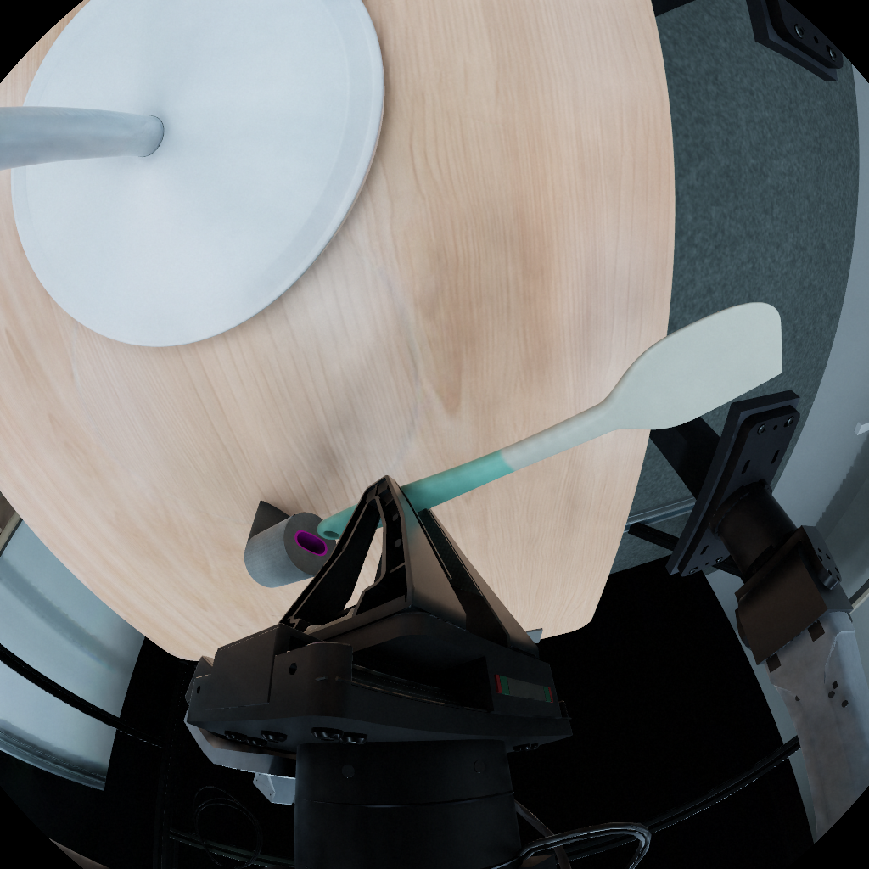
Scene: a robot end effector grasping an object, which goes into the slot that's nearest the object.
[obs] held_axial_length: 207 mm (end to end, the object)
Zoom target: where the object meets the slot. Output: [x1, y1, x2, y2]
[260, 480, 360, 580]
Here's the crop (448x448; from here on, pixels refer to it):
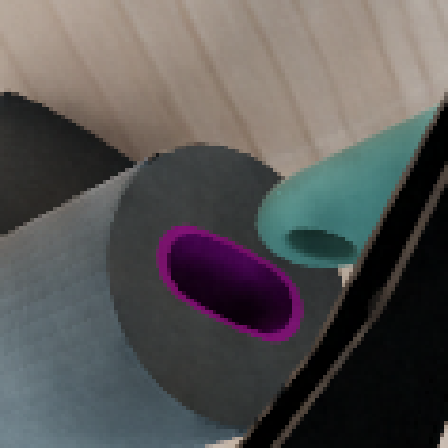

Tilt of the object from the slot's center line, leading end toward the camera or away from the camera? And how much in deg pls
0°

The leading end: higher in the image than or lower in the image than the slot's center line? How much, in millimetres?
higher, 3 mm

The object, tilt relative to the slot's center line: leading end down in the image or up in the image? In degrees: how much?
up, 2°

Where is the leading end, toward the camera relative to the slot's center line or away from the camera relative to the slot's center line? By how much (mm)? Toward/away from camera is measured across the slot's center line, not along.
toward, 2 mm

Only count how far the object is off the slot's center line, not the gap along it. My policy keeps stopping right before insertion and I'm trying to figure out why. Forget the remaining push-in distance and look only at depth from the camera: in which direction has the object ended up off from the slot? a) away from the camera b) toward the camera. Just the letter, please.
b

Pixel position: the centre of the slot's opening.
[231, 284]

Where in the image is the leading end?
[279, 239]

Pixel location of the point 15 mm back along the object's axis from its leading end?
[364, 207]

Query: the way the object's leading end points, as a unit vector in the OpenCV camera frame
[-0.78, 0.39, 0.48]

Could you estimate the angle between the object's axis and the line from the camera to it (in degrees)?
40°

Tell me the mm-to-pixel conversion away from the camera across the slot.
6.6

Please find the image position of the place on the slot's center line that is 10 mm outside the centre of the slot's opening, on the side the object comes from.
[279, 264]

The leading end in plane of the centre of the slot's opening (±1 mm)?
no

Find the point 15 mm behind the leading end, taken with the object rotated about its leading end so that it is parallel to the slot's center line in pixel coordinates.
[362, 203]

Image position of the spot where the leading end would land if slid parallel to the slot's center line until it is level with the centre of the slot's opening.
[207, 270]

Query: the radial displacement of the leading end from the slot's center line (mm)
4 mm

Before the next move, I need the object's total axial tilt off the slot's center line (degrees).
2°
